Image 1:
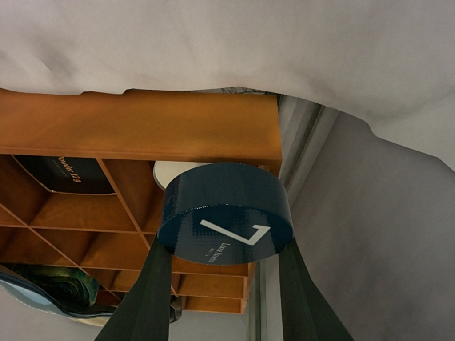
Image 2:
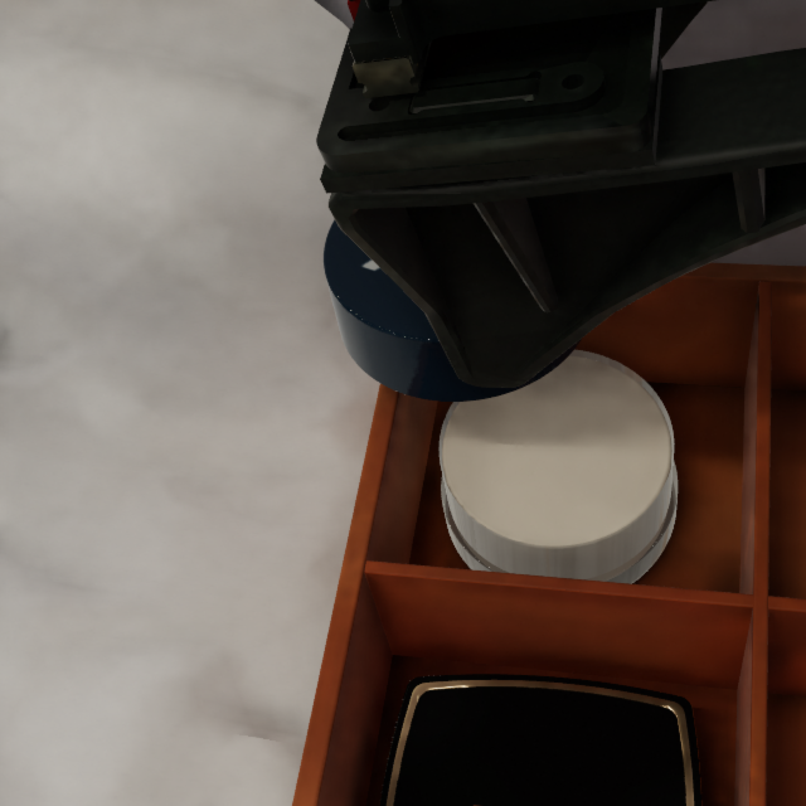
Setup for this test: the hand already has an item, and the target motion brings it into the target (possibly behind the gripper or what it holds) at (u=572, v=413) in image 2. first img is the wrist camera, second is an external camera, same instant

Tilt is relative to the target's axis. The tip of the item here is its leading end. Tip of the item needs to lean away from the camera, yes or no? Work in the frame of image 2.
Yes
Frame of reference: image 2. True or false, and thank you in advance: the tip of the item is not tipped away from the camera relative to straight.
True
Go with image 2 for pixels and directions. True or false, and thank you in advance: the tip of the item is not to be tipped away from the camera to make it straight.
False
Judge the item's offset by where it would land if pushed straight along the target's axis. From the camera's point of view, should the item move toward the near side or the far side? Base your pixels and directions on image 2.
Toward the near side.
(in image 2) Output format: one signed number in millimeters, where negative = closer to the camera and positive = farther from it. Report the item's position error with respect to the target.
25
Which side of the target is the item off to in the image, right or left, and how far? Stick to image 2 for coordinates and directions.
Left, 21 mm
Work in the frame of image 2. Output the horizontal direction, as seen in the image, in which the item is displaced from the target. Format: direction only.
left
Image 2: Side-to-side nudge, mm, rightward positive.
21 mm
